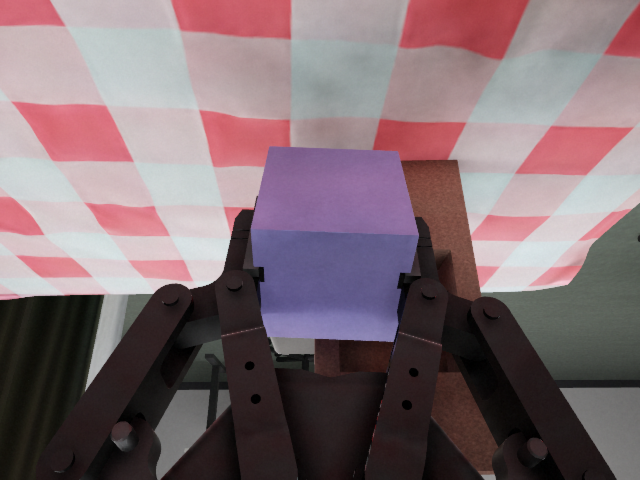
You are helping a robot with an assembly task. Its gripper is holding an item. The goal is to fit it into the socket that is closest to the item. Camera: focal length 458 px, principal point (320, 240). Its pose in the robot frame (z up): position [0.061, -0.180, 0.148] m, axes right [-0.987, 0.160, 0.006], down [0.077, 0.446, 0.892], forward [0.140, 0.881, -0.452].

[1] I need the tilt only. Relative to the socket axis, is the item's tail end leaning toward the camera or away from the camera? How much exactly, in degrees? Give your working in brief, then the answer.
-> If it were straight, the item would be seen about 21° from end-on
It's seen about 45° from end-on
Its tail end leans 45 - 21 = 24° away from the camera, so its leading end points toward the camera
Answer: Away, 24 degrees

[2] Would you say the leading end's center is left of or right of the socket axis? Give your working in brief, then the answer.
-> Leading end at (327, 289), socket at (398, 307)
Gap along the axis ≈ 14.6 mm
Pushed straight in, it lands at (326, 301)
Its miss has a component of 71.3 px left
Scale that way ≈ 2.28 px/mm
Offset = 71.3 / 2.28 = 31.3 mm
Answer: Left

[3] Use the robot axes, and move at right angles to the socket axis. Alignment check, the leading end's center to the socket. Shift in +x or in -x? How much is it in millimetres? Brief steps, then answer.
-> Move right ≈ 31.2 mm, along [-0.94, 0.16, 0.31]
Move away from the camera ≈ 7.1 mm, along [-0.30, 0.05, -0.95]
x: 31.2 × -0.94 + 7.1 × -0.3 = -31.5 mm
Answer: -x, 31.5 mm

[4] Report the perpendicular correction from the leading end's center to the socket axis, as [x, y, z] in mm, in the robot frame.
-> [-31.4, 5.5, 2.9]

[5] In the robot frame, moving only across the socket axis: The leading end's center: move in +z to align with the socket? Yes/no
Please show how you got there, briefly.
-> Move right ≈ 31.2 mm, along [-0.94, 0.16, 0.31]
Move away from the camera ≈ 7.1 mm, along [-0.30, 0.05, -0.95]
z: 31.2 × 0.31 + 7.1 × -0.95 = 2.9 mm
Answer: Yes

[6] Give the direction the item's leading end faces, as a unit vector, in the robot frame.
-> [0.19, 0.89, 0.41]

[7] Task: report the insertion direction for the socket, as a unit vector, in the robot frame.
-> [0.17, 0.99, 0.00]

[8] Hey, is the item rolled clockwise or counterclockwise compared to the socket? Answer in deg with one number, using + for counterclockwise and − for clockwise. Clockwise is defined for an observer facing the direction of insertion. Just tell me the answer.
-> -2

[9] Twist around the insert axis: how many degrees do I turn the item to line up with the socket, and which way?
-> 2°, counterclockwise

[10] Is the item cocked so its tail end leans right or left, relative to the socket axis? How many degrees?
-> Left, 6 degrees

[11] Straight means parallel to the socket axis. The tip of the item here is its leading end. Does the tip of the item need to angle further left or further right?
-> Further left
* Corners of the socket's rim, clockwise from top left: (336, 249), (450, 249), (469, 372), (339, 373)
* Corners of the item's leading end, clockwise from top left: (272, 245), (382, 250), (395, 343), (258, 338)
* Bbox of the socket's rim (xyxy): [336, 249, 469, 373]
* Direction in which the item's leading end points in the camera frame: [-0.04, 0.78, 0.63]
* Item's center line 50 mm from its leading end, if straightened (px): (331, 233)
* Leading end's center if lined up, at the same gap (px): (404, 295)
